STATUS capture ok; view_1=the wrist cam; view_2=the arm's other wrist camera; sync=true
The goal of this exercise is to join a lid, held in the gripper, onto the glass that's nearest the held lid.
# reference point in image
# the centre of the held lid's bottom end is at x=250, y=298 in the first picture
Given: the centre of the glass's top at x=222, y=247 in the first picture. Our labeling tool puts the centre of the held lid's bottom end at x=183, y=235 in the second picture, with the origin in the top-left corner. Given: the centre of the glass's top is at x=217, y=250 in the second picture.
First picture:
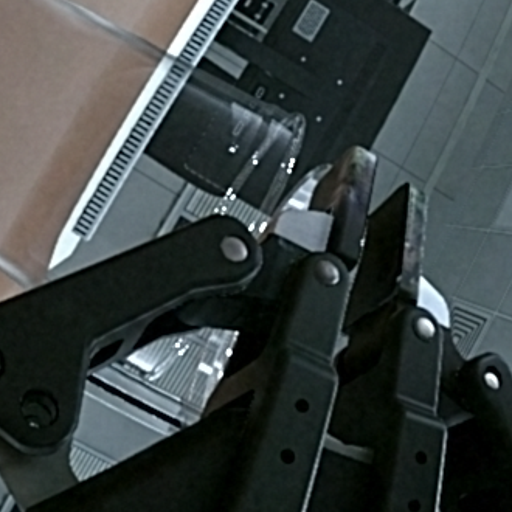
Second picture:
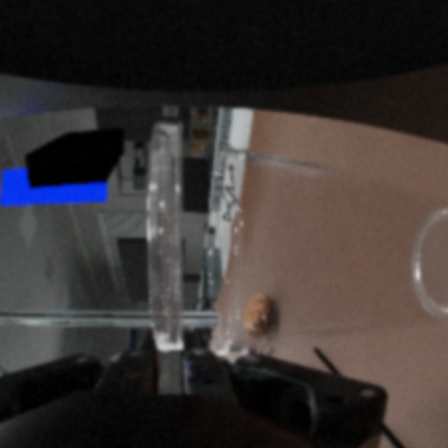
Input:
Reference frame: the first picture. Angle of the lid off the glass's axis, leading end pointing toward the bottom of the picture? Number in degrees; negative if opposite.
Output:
2

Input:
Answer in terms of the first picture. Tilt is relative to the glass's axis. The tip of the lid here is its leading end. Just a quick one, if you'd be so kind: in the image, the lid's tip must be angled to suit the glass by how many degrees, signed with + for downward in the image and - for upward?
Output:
-2°

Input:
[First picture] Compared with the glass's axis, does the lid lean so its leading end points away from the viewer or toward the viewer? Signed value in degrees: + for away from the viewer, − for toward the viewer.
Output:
1
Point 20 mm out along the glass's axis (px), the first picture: x=276, y=277
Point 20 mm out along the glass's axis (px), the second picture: x=175, y=250
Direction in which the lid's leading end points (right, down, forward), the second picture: [1.00, -0.02, 0.04]
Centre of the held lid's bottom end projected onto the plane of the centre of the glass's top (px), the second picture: x=220, y=236
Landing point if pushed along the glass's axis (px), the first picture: x=206, y=274
